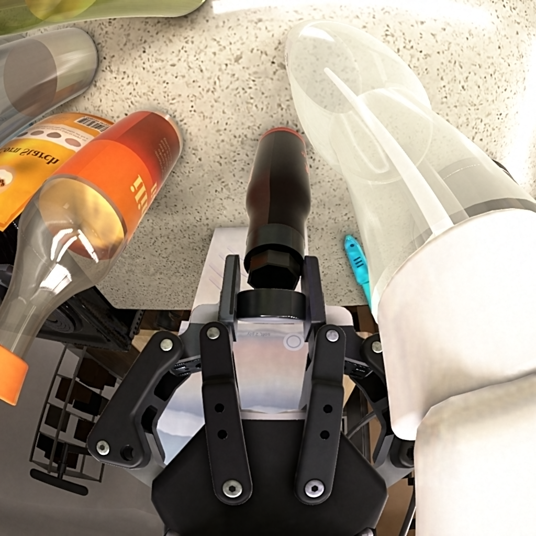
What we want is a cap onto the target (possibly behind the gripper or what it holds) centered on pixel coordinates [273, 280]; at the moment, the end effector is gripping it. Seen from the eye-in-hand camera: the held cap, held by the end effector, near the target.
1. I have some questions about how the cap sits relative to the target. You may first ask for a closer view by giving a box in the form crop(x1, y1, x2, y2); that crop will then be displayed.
crop(230, 230, 340, 340)
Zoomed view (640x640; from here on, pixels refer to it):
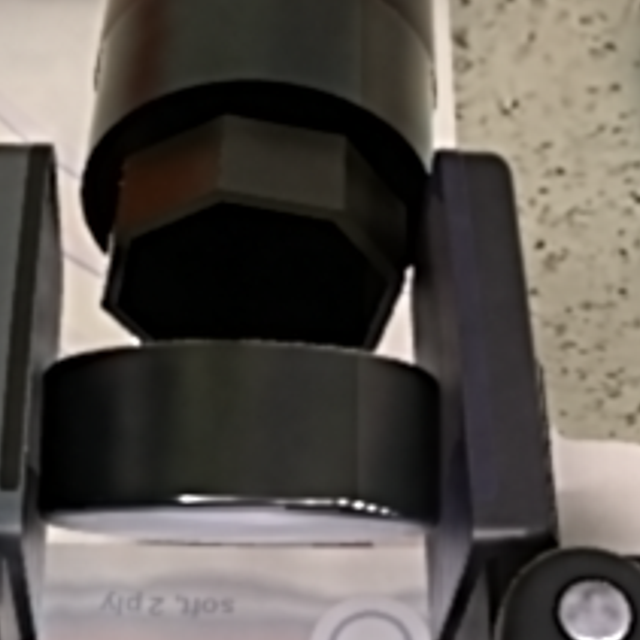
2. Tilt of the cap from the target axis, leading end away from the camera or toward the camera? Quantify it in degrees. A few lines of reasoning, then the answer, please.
If it were straight, the cap would be seen about 54° from end-on
It's seen about 80° from end-on
Its tail end leans 80 - 54 = 26° away from the camera, so its leading end points toward the camera
Answer: 26° toward
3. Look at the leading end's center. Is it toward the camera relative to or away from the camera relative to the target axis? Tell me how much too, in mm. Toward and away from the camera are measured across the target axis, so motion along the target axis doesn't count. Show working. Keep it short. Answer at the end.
Leading end at (240, 377), target at (251, 295)
Gap along the axis ≈ 11.0 mm
Pushed straight on, it lands at (248, 273)
Its miss has a component of 20.9 px toward the camera
Scale that way ≈ 7.35 px/mm
Offset = 20.9 / 7.35 = 2.8 mm
Answer: 2.8 mm toward
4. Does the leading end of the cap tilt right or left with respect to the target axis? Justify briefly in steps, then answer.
Leading end at (240, 377)
10 mm back along its center line: (237, 499)
If it were straight, that would be at (233, 481)
The difference has a component of 5.8 px right
At about 12.67 px/mm, that's 5.8 / 12.67 = 0.5 mm
Its tail end leans asin(0.5 / 10) = 3° that way, so its leading end points left
Answer: left
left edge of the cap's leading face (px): (41, 371)
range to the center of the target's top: 14.0 cm
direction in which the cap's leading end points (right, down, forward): [0.03, -0.96, 0.27]
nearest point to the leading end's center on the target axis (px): (244, 398)
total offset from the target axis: 2.9 mm
